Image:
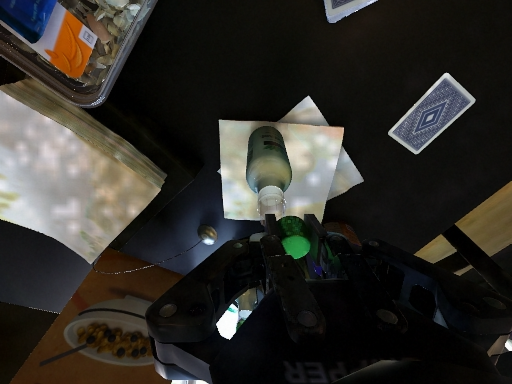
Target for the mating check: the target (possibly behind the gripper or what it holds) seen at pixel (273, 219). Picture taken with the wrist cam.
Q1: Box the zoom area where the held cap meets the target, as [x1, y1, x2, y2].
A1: [230, 180, 330, 280]
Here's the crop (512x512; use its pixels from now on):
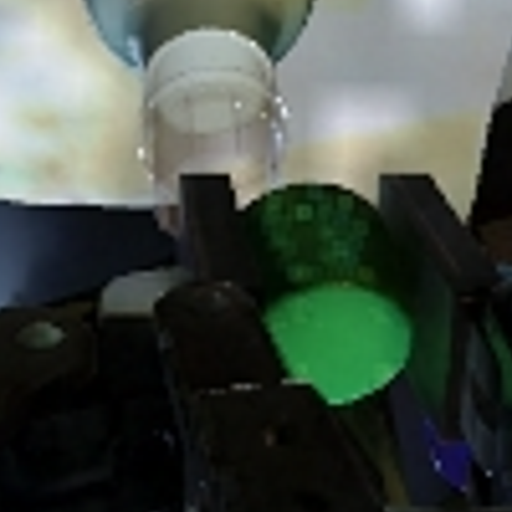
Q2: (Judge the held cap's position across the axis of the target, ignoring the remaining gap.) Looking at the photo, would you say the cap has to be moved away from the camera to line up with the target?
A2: No
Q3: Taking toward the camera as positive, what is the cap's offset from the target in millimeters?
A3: -2.7 mm
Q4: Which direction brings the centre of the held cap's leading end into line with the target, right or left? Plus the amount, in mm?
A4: left, 11.1 mm
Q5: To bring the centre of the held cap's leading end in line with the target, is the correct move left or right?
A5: left
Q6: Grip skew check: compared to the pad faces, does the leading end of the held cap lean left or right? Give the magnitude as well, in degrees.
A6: left, 1 degree
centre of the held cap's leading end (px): (301, 248)
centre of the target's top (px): (220, 203)
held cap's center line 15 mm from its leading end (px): (321, 321)
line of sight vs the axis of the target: 42 degrees
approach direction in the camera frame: [0.00, -0.57, 0.82]
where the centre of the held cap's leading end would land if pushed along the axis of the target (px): (294, 208)
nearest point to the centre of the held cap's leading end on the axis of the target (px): (224, 243)
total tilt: 4 degrees
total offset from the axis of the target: 11.4 mm
